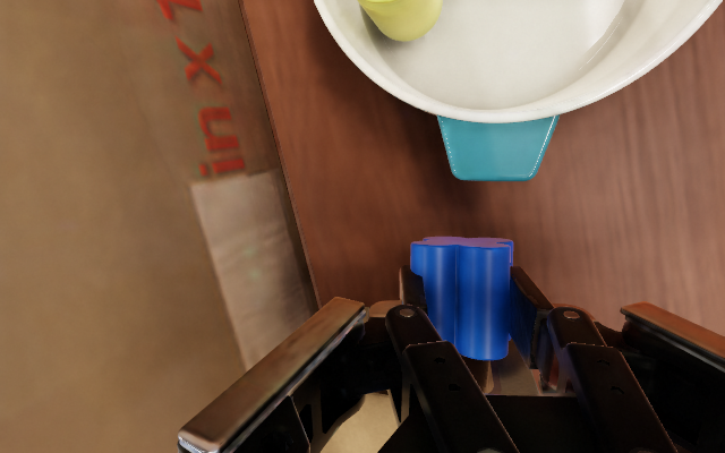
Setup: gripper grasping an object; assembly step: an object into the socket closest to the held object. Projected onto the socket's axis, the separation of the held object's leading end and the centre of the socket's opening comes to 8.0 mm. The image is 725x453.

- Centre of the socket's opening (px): [442, 363]
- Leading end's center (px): [461, 341]
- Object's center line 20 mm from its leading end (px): [462, 291]
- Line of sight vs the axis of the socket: 60 deg
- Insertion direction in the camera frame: [-0.05, 0.97, 0.23]
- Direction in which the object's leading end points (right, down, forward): [0.00, 1.00, 0.07]
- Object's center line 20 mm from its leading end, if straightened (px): [466, 294]
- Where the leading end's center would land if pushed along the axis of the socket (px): [459, 359]
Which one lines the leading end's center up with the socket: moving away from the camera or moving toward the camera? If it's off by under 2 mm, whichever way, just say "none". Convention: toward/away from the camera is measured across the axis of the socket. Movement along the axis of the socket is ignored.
Toward
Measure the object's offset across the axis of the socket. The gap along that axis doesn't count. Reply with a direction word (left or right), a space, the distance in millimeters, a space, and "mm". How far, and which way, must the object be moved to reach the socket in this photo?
left 6.0 mm
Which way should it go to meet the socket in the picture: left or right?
Left
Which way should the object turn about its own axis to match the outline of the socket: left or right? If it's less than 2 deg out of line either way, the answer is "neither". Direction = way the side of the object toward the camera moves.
Right
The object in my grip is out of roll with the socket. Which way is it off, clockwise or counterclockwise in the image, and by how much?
Clockwise, by 11°.
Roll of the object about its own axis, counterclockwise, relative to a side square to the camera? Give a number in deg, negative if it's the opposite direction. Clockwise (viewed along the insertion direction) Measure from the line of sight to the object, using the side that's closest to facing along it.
-9
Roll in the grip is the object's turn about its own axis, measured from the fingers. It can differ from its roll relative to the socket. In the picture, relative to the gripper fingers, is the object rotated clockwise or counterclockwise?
It's rotated clockwise.
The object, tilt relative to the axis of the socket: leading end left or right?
Right
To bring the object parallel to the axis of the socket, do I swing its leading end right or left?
Left
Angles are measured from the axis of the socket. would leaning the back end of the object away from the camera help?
no
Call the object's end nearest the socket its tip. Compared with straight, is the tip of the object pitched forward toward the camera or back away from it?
The tip is pitched forward toward the camera.
